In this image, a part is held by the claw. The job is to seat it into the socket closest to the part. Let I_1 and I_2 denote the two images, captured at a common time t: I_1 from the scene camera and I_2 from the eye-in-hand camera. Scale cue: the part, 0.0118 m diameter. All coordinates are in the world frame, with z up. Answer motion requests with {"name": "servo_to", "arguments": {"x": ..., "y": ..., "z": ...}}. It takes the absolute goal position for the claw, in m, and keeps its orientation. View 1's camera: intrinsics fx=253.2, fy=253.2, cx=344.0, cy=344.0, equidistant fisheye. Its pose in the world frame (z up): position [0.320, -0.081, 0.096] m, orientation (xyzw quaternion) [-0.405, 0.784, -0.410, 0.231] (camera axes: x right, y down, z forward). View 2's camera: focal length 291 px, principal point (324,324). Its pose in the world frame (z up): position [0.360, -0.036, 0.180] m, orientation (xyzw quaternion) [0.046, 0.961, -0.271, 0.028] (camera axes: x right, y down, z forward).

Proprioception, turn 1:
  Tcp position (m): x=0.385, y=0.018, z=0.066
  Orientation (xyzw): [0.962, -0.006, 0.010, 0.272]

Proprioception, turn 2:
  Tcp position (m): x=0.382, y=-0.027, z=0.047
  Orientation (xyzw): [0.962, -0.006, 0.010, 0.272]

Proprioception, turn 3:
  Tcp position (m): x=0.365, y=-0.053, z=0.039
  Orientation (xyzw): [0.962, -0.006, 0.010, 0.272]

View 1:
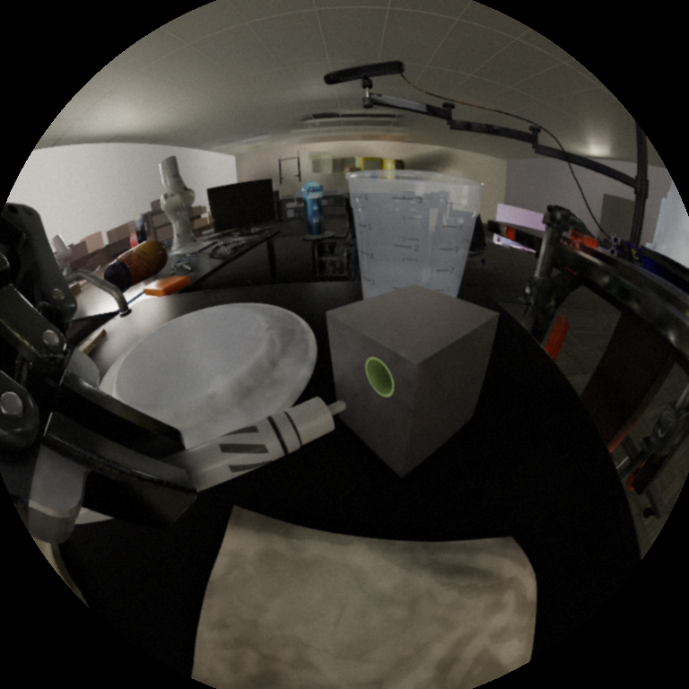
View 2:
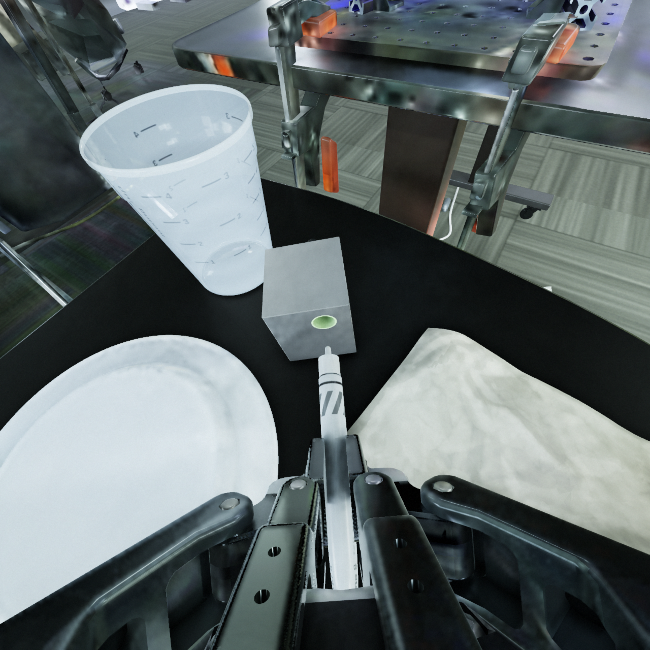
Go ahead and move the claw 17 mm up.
{"name": "servo_to", "arguments": {"x": 0.365, "y": -0.053, "z": 0.056}}
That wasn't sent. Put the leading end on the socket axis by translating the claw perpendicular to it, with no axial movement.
{"name": "servo_to", "arguments": {"x": 0.366, "y": -0.053, "z": 0.042}}
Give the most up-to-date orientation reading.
[0.962, -0.006, 0.010, 0.272]
